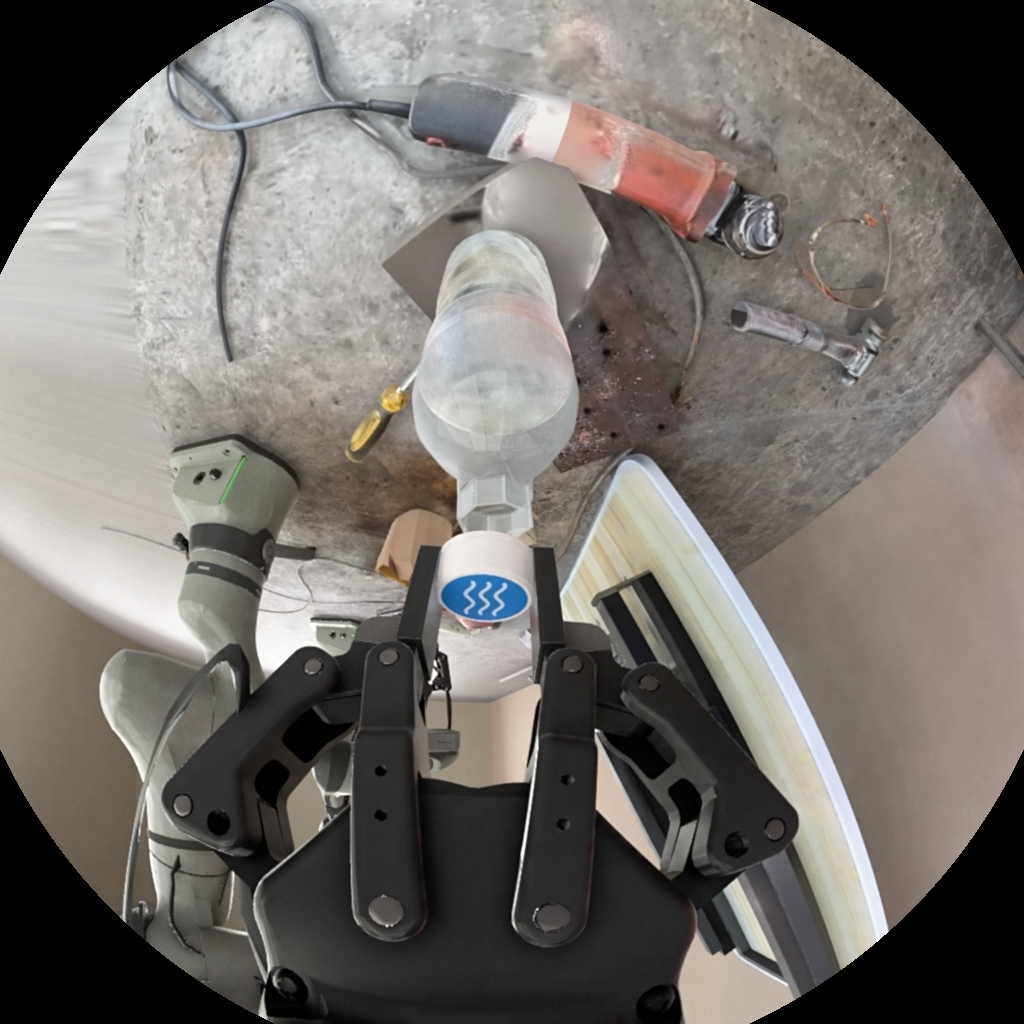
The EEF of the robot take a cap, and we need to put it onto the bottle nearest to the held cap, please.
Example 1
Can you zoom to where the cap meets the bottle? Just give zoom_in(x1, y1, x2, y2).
zoom_in(390, 460, 560, 630)
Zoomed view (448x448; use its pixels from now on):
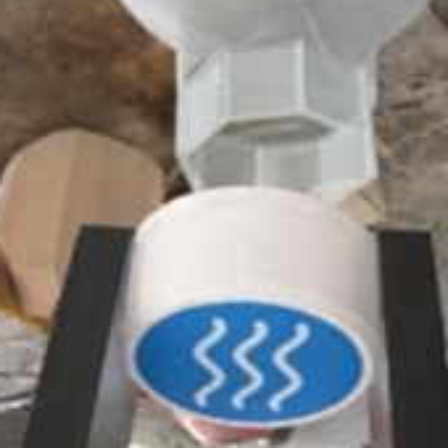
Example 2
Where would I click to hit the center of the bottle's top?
[278, 165]
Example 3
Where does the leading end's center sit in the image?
[255, 272]
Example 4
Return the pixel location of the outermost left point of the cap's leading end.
[128, 267]
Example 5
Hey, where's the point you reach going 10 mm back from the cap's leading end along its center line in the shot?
[251, 339]
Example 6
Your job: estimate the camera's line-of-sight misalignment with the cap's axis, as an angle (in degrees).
53°
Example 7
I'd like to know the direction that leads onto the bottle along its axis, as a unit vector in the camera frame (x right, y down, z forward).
[-0.04, -0.84, 0.54]
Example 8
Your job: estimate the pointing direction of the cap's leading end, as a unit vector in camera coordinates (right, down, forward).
[0.01, -0.70, 0.71]
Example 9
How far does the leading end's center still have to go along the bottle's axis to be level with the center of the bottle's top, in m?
0.013 m
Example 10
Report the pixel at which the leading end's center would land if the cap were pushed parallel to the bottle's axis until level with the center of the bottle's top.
[254, 182]
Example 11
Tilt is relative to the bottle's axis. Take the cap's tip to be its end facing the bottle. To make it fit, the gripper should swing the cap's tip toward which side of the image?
Left
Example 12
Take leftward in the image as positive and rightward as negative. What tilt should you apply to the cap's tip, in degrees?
3°
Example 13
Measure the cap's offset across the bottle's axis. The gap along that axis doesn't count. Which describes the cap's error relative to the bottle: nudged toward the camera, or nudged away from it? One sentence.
It's nudged away from the camera.
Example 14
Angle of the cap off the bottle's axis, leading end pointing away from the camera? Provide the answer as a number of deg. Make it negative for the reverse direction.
12
